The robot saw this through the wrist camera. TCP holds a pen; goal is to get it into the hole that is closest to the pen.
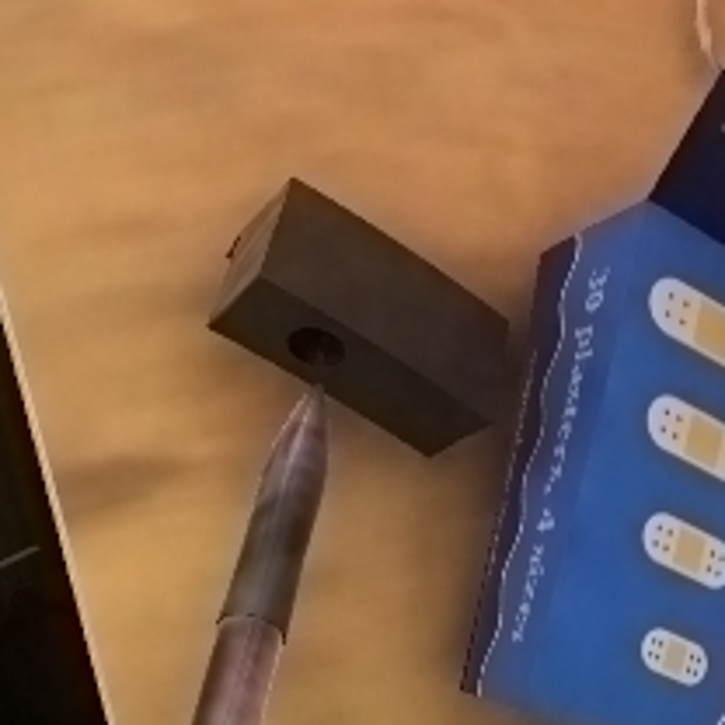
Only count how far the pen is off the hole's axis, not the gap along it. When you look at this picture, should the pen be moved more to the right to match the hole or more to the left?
left
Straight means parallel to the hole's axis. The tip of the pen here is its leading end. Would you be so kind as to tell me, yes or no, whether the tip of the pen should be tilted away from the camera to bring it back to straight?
No
